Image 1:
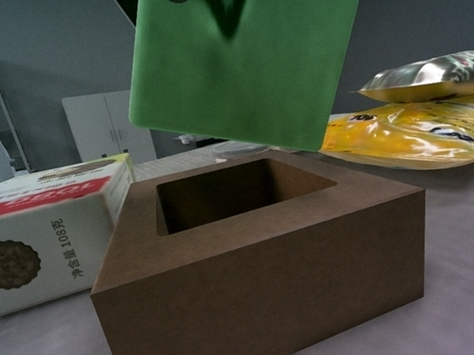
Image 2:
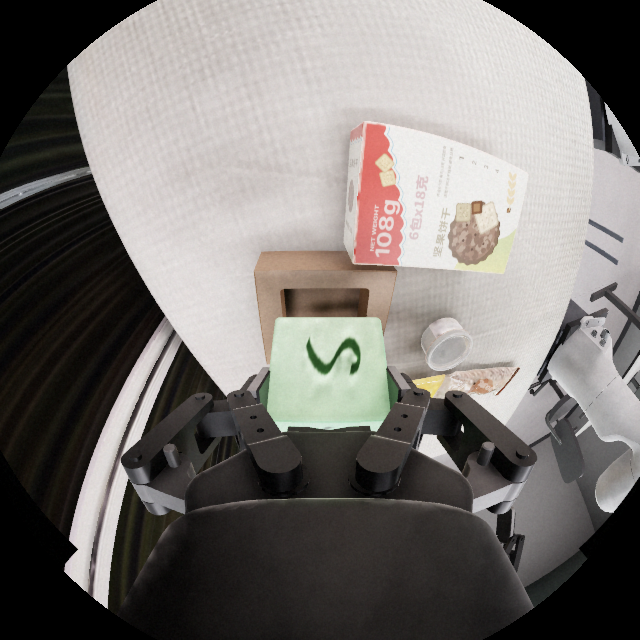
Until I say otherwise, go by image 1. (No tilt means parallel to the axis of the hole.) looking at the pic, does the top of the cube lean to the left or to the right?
right
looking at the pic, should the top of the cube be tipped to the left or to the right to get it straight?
left
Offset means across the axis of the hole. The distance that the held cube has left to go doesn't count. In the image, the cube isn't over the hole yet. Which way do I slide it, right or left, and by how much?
Right, 3 mm
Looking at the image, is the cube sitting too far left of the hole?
Yes
